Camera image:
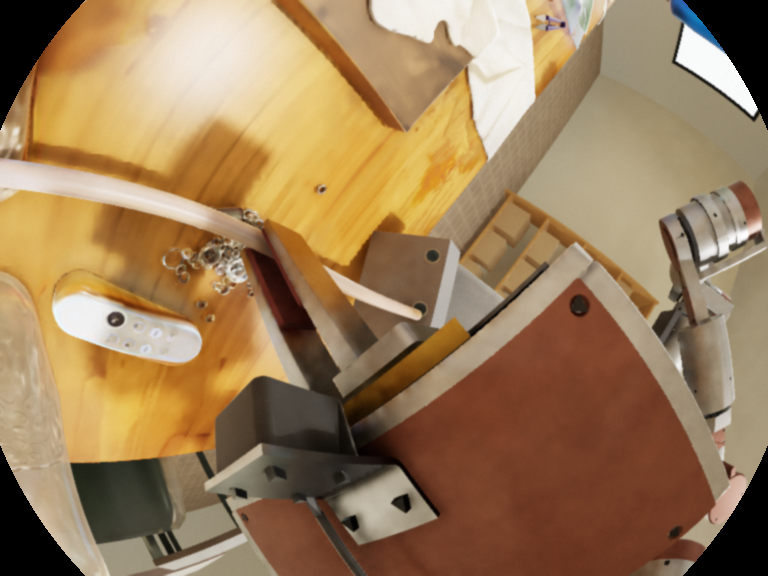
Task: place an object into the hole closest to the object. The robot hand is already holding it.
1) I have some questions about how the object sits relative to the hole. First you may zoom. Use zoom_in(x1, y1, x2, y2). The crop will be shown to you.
zoom_in(360, 260, 460, 360)
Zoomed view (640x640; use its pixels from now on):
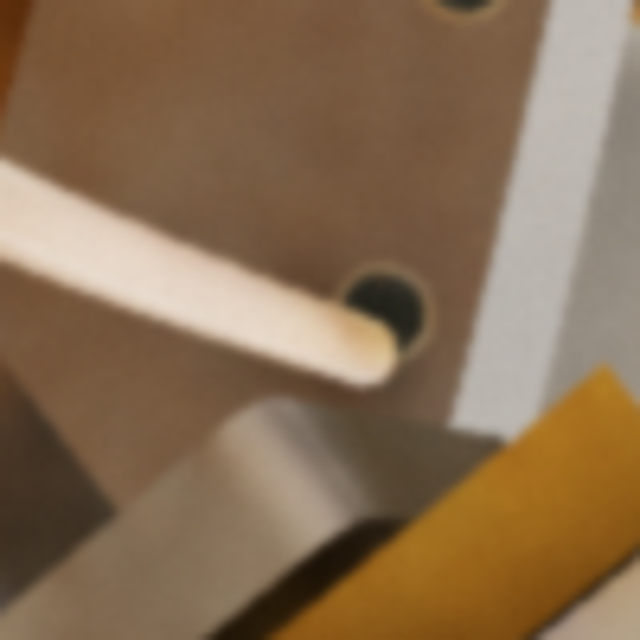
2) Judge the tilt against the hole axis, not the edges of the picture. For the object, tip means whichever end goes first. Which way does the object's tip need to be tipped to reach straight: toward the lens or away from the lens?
Away from the lens, by 6°.
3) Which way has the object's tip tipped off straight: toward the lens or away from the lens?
Toward the lens, by 6°.
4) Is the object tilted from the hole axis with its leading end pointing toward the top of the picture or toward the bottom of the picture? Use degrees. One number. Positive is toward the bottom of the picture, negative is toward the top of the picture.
1
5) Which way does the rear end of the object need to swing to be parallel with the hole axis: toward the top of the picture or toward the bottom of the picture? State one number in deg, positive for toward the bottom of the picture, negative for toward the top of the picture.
1
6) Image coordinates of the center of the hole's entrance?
[383, 313]
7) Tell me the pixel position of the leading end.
[366, 352]
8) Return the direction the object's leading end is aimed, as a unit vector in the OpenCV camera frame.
[0.53, 0.24, 0.81]
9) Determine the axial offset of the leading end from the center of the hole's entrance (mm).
2.7
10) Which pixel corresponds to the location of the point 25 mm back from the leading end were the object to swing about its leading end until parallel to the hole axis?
[293, 331]
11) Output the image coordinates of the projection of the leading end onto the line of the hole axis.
[376, 311]
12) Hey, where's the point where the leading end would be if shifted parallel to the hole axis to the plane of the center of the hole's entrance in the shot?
[373, 354]
